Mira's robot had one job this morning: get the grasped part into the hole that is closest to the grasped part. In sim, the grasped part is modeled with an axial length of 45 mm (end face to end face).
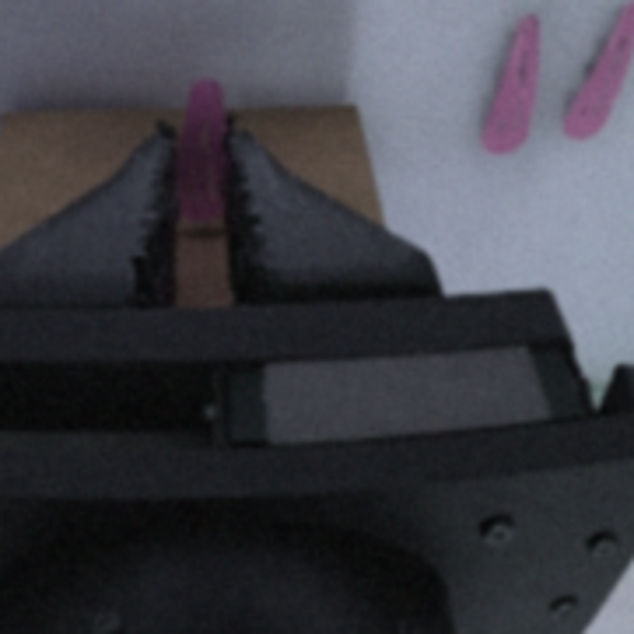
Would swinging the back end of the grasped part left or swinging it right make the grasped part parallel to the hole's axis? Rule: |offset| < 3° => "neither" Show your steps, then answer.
Leading end at (200, 220)
30 mm back along its center line: (204, 137)
If it were straight, that would be at (201, 115)
The difference has a component of 3.6 px right
At about 5.36 px/mm, that's 3.6 / 5.36 = 0.7 mm
Its back end leans asin(0.7 / 30) = 1° that way, so its leading end points left
Answer: neither
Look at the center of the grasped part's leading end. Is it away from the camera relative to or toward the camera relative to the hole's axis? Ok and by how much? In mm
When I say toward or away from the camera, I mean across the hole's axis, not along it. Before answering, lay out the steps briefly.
Leading end at (200, 220), hole at (199, 234)
Gap along the axis ≈ 7.1 mm
Pushed straight in, it lands at (199, 241)
Its miss has a component of 7.7 px toward the camera
Scale that way ≈ 3.5 px/mm
Offset = 7.7 / 3.5 = 2.2 mm
Answer: 2.2 mm toward
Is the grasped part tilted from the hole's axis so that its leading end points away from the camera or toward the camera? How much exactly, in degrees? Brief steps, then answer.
If it were straight, the grasped part would be seen about 41° from end-on
It's seen about 31° from end-on
Its back end leans 41 - 31 = 10° toward the camera, so its leading end points away from the camera
Answer: 10° away
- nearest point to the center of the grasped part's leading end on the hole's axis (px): (199, 212)
